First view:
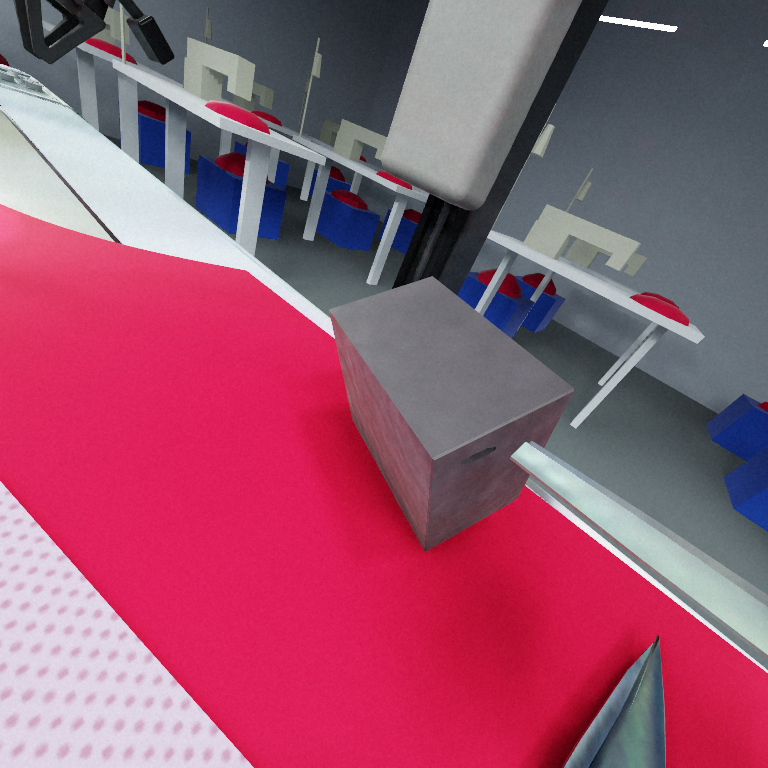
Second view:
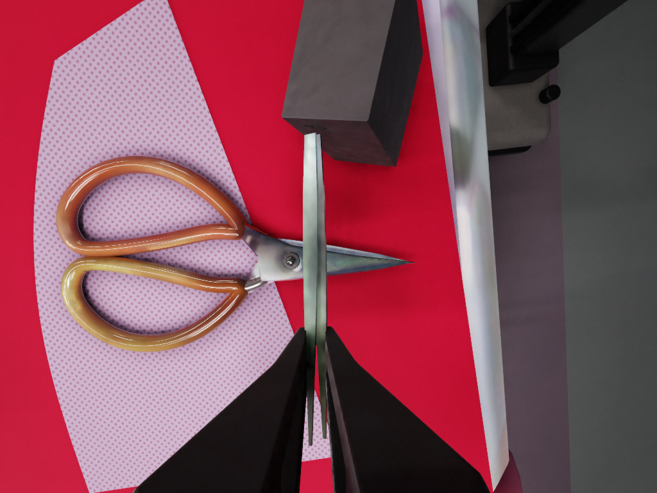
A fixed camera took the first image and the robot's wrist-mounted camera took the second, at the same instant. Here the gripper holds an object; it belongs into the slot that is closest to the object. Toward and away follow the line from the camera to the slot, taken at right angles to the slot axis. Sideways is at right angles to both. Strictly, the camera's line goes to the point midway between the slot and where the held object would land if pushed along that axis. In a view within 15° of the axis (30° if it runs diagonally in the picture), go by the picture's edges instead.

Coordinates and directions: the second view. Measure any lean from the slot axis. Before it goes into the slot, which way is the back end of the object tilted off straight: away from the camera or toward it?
The back end is tilted 8° toward the camera.
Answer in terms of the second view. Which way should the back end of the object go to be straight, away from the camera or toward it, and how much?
Away from the camera, 8 degrees.
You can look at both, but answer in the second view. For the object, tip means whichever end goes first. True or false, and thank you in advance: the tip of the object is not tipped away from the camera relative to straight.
False
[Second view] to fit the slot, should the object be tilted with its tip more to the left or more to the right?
right
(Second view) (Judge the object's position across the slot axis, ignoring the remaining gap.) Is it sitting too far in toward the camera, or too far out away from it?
Too far in toward the camera
